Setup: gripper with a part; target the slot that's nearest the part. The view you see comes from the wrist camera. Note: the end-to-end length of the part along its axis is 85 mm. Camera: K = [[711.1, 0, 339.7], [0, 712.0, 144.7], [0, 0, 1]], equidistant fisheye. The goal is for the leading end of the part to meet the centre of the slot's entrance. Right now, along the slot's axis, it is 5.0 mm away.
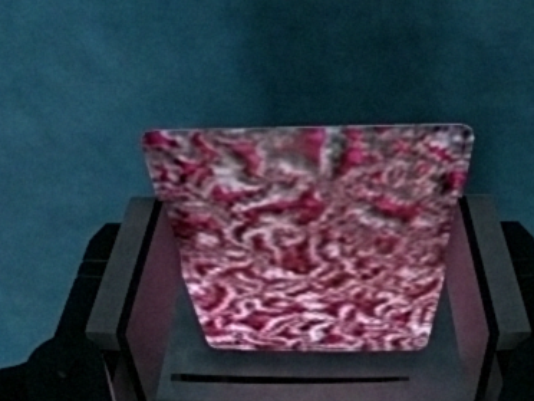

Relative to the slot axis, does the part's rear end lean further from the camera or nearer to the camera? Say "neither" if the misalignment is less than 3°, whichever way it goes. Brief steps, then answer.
Leading end at [317, 350]
50 mm back along its center line: [311, 246]
If it were straight, that would be at [312, 199]
The difference has a component of 39.9 px nearer to the camera
At about 3.09 px/mm, that's 39.9 / 3.09 = 12.9 mm
Its rear end leans asin(12.9 / 50) = 15° that way, so its leading end points further from the camera
Answer: Nearer
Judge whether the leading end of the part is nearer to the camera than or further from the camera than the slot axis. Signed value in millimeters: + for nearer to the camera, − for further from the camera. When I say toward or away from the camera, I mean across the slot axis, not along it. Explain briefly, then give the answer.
Leading end at [317, 350], slot at [288, 380]
Gap along the axis ≈ 5.0 mm
Pushed straight in, it lands at [317, 362]
Its miss has a component of 16.8 px further from the camera
Scale that way ≈ 2.96 px/mm
Offset = 16.8 / 2.96 = 5.7 mm
Answer: -5.7
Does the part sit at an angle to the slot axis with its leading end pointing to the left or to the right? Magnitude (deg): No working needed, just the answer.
Right, 1°
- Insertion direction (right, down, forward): [0.00, 0.83, 0.56]
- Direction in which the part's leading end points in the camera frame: [0.00, 0.66, 0.75]
